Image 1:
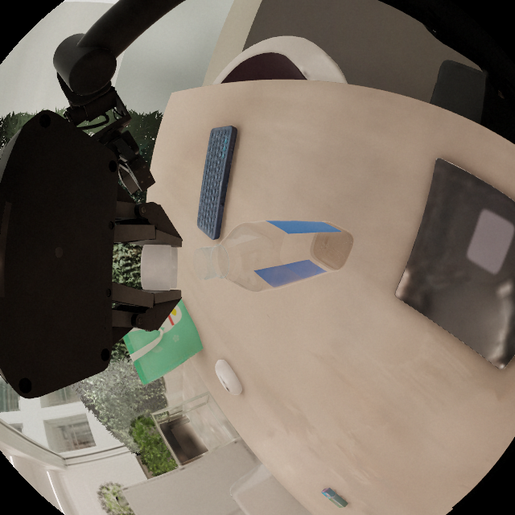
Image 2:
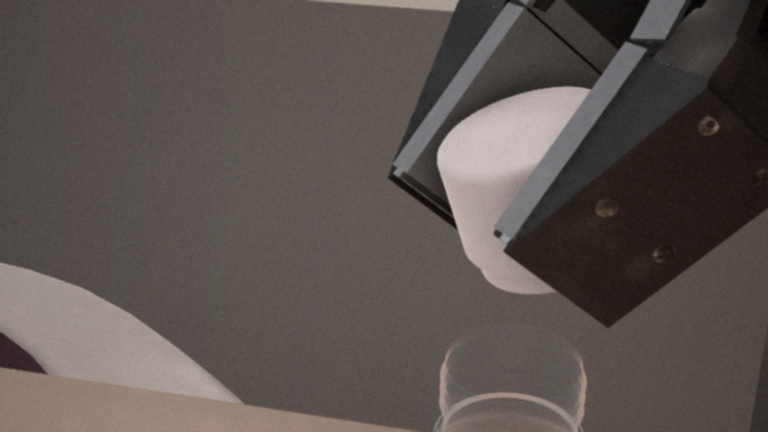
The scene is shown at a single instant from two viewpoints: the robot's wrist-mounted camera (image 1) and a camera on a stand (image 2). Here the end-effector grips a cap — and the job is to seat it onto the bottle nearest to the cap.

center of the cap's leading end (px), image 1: (176, 268)
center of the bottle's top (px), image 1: (202, 263)
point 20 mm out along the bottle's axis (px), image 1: (178, 267)
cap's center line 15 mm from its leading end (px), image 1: (155, 267)
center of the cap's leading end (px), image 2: (560, 247)
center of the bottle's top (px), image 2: (513, 371)
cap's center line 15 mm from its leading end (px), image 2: (538, 175)
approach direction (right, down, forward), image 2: [-0.01, 0.87, 0.49]
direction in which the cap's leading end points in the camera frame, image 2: [0.31, 0.84, 0.44]
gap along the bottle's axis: 25 mm
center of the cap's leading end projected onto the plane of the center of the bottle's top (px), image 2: (551, 361)
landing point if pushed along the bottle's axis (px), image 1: (206, 263)

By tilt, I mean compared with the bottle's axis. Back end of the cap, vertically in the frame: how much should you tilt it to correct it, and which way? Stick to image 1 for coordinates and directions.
9.8°, down

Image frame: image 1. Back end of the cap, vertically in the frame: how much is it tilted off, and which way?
9.8°, up

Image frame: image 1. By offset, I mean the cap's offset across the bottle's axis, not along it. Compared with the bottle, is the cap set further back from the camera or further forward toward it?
Further forward

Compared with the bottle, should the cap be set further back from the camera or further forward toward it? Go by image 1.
Further back

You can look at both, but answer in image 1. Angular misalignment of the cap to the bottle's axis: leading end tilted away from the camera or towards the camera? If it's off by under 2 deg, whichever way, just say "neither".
towards

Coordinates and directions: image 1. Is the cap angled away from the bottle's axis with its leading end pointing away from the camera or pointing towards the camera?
towards

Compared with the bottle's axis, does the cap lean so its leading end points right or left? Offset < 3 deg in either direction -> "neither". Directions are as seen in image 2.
right
